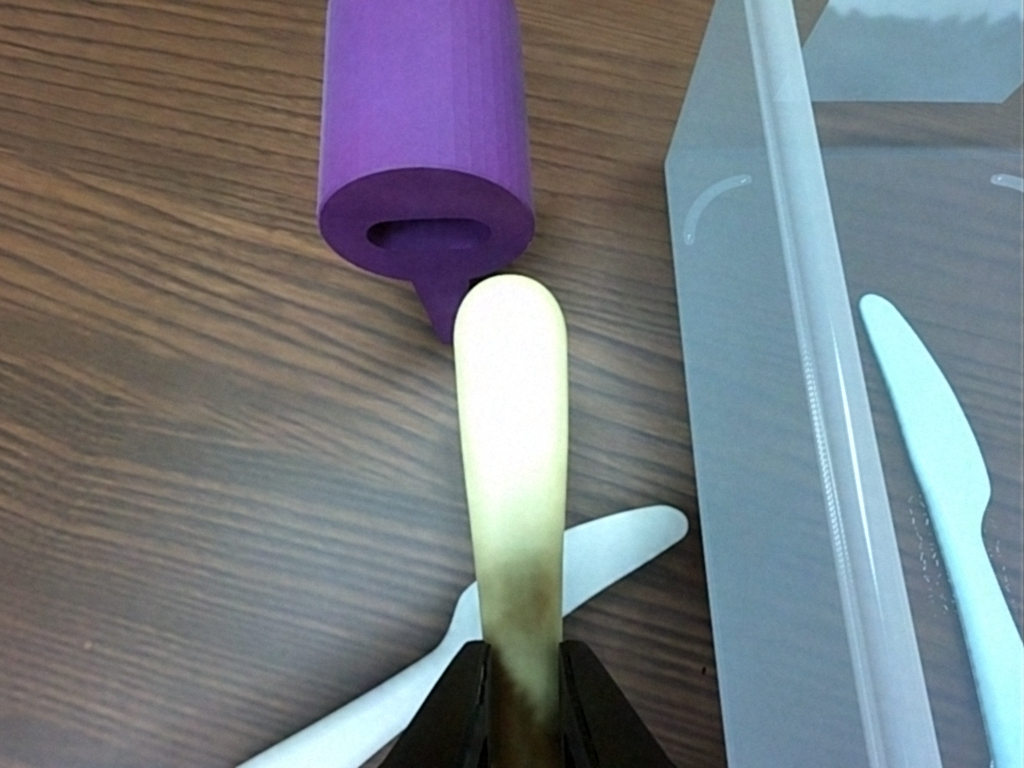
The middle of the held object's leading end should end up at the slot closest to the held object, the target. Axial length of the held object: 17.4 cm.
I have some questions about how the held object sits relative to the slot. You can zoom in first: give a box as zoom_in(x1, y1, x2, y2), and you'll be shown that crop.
zoom_in(220, 0, 840, 620)
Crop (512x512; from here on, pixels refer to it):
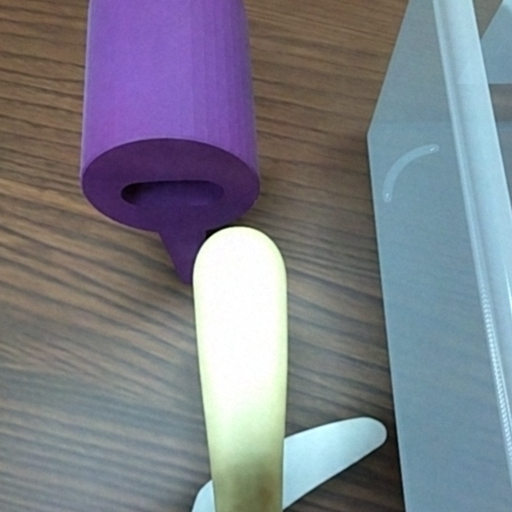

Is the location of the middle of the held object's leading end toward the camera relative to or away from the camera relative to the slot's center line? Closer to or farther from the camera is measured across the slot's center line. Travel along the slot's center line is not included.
toward
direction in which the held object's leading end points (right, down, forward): [-0.05, -0.96, 0.29]

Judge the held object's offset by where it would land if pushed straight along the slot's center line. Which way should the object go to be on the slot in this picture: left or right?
left
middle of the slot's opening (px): (172, 194)
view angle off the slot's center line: 59 deg
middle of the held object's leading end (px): (237, 229)
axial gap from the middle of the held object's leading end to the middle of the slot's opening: 12 mm
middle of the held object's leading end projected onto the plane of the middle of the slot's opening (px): (235, 187)
